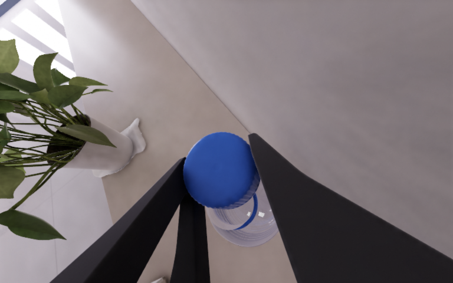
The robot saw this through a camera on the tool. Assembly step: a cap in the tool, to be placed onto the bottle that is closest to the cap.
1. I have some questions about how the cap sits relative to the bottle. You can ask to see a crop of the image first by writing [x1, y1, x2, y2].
[130, 80, 320, 270]
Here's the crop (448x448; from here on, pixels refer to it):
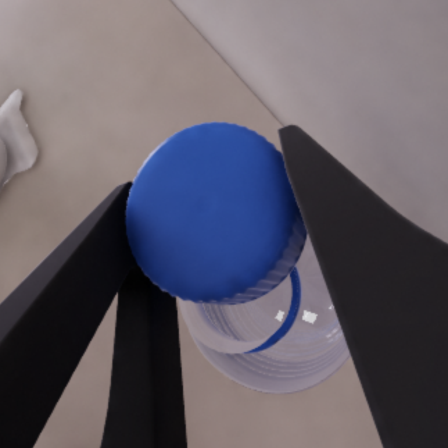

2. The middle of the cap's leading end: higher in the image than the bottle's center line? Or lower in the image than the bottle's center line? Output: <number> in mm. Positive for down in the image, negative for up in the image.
-13.2

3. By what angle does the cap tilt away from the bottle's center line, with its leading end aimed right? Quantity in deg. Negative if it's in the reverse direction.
1

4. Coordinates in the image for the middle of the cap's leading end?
[227, 217]

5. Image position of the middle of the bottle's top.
[230, 289]

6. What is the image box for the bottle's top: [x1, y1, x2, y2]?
[178, 231, 286, 353]

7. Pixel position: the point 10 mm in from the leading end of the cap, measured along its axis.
[209, 206]

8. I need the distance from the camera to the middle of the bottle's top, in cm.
8.7 cm

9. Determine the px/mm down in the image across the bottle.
4.7

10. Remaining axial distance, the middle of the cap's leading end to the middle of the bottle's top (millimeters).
19.7 mm

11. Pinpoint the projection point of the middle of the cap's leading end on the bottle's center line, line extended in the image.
[200, 294]

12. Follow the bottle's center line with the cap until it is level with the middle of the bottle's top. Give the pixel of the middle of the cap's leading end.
[250, 229]

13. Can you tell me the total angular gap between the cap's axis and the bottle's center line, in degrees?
3
